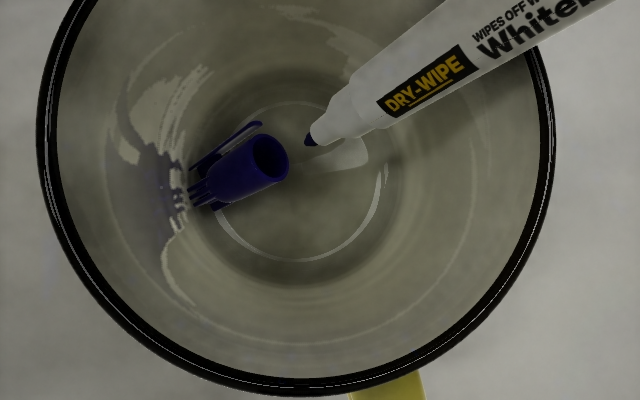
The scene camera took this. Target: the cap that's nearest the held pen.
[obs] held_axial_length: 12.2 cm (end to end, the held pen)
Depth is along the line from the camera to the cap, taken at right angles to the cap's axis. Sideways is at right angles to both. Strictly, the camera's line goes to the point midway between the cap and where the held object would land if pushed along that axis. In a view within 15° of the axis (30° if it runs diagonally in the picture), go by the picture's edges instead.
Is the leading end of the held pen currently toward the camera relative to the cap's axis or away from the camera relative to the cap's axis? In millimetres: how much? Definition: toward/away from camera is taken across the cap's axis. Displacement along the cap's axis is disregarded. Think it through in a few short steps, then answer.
Leading end at (305, 143), cap at (270, 157)
Gap along the axis ≈ 10.7 mm
Pushed straight in, it lands at (282, 156)
Its miss has a component of 10.7 px away from the camera
Scale that way ≈ 2.19 px/mm
Offset = 10.7 / 2.19 = 4.9 mm
So: 4.9 mm away

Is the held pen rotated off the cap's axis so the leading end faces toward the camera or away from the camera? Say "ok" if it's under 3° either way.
Away

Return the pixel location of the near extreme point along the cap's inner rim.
(256, 164)

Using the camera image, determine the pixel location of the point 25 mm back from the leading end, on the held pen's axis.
(362, 105)

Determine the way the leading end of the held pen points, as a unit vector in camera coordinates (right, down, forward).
[-0.59, 0.25, 0.77]

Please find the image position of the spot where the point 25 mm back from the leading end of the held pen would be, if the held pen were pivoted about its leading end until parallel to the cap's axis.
(374, 106)

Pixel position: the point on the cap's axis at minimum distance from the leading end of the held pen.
(293, 144)

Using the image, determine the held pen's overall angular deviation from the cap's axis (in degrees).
11
